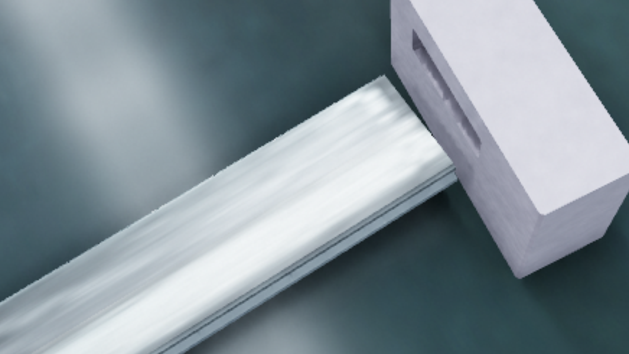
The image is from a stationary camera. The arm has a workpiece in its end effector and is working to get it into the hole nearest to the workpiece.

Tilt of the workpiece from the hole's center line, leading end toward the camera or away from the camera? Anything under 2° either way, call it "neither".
neither

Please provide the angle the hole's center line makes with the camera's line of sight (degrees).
75°

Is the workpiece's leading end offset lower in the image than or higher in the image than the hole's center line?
Lower

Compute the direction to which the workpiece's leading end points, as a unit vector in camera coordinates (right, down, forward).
[0.83, -0.52, 0.18]

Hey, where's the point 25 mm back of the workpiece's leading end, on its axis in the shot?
(313, 191)

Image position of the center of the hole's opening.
(445, 92)

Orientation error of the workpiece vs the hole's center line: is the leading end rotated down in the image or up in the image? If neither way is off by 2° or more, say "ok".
Up

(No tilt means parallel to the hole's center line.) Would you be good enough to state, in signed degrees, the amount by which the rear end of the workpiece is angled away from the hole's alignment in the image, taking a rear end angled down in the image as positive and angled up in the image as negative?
+7°

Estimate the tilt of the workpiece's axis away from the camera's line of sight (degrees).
78°

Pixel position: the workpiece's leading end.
(419, 126)

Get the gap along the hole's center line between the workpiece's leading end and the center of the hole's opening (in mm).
6 mm

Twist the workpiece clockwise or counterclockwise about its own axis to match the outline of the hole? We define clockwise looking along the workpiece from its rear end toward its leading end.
Clockwise

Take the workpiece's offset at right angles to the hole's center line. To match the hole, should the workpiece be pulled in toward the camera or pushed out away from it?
Pulled in

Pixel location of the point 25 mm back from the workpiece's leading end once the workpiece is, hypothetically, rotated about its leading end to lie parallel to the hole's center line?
(306, 178)
